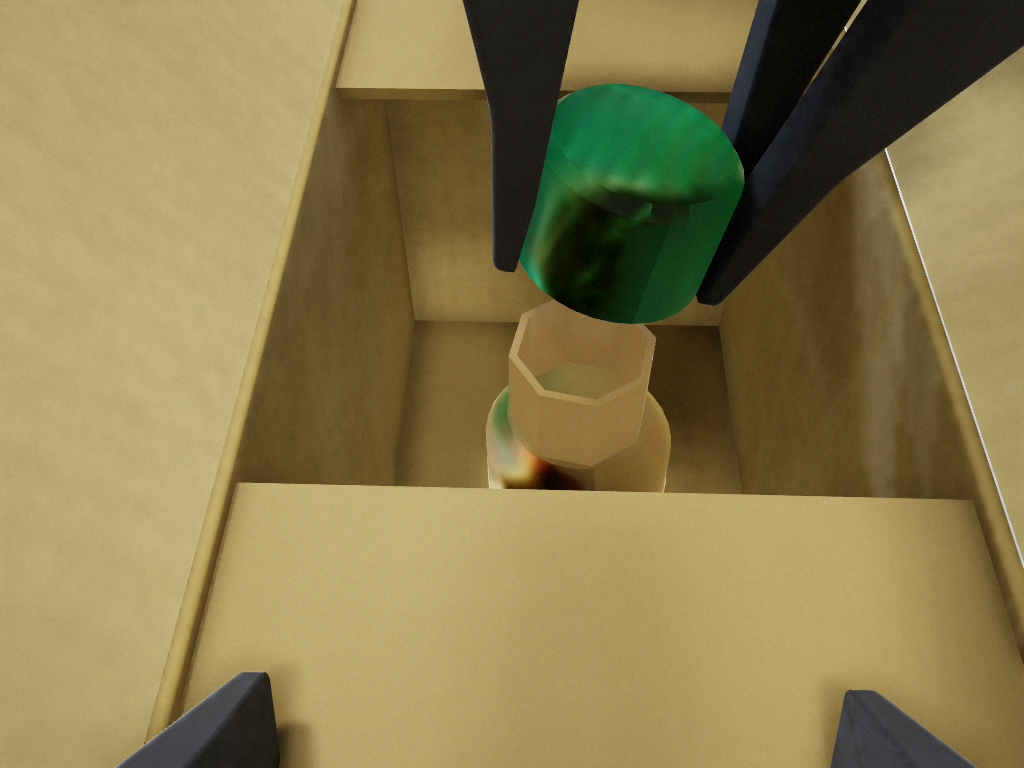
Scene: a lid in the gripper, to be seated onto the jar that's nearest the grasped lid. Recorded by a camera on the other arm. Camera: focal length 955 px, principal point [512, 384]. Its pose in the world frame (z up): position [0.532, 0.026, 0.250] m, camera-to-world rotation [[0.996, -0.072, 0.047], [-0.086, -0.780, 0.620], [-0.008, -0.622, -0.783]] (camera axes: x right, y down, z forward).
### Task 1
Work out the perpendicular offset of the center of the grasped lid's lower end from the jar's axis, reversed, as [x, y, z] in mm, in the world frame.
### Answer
[-3.8, -3.8, 0.0]

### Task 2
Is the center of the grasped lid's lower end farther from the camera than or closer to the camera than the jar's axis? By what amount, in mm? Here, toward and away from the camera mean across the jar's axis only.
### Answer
4.5 mm farther

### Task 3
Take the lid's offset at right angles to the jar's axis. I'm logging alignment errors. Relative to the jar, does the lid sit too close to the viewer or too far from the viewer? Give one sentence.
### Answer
It sits too far from the viewer.

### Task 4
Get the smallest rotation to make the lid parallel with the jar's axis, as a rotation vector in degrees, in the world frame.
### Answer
[-1, -11, 0]

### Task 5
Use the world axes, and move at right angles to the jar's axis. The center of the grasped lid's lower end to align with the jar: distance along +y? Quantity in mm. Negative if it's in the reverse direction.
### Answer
-3.8

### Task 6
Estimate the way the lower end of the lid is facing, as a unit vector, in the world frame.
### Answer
[-0.19, 0.02, -0.98]

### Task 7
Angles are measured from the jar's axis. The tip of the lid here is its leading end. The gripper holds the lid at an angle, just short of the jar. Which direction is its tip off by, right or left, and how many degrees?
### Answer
Left, 11 degrees

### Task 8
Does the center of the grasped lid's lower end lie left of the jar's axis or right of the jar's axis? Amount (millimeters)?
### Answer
3.0 mm right

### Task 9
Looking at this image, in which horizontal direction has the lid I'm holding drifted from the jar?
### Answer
To the right.

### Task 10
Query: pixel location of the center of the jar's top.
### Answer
[582, 346]

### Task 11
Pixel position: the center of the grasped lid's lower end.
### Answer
[608, 252]

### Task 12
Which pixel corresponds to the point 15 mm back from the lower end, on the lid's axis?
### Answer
[633, 183]

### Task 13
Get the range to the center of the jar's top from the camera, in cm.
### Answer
17.2 cm

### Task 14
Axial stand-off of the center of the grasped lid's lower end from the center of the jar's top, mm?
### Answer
19.0 mm
